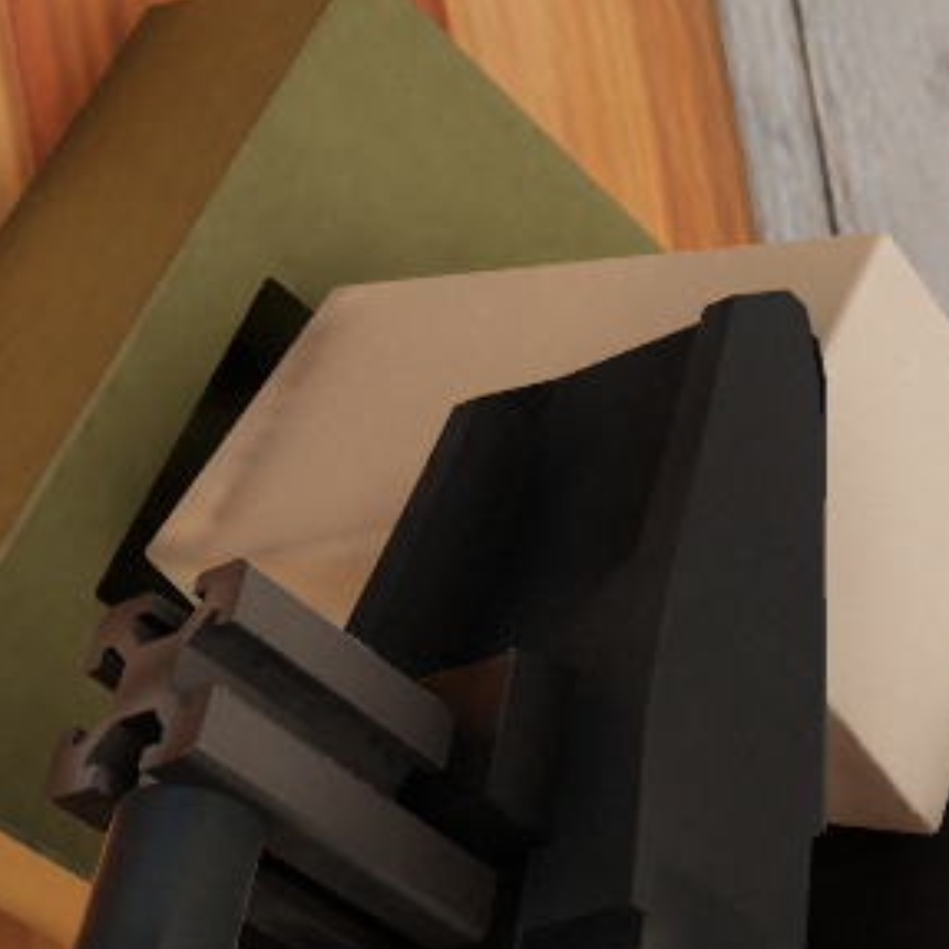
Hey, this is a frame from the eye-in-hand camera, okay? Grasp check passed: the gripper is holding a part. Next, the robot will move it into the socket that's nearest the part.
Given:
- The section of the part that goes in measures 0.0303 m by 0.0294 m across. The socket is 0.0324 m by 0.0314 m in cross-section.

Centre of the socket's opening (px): [309, 521]
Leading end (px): [343, 523]
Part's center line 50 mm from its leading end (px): [767, 522]
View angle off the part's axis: 38°
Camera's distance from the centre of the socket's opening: 19.8 cm
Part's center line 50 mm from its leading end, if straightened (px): [768, 527]
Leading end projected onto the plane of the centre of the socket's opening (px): [311, 523]
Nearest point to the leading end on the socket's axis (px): [342, 521]
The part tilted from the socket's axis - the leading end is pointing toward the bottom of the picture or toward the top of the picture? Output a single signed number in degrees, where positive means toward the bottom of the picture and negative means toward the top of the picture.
0
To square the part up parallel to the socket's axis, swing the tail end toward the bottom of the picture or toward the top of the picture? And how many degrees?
0°
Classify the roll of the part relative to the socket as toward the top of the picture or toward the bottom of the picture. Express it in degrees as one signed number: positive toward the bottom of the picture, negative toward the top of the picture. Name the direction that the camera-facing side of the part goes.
-9
